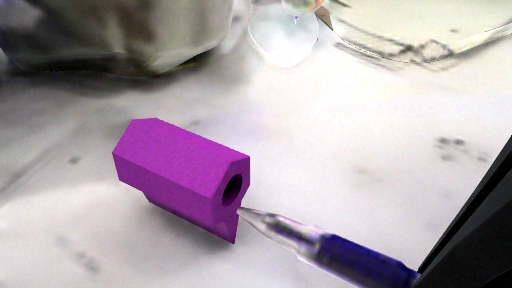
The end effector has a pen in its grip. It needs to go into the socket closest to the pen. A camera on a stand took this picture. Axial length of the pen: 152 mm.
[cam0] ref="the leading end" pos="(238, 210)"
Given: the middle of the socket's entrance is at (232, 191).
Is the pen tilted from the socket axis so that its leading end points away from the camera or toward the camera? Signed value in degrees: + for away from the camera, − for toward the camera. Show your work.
If it were straight, the pen would be seen about 68° from end-on
It's seen about 67° from end-on
Its rear end leans 68 - 67 = 1° toward the camera, so its leading end points away from the camera
=> 1

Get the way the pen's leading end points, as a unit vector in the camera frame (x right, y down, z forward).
[-0.85, -0.33, 0.41]

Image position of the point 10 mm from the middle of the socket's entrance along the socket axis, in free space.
(256, 201)

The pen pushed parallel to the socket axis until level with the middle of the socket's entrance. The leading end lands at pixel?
(224, 203)

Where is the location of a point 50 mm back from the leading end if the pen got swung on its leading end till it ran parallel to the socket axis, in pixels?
(378, 275)
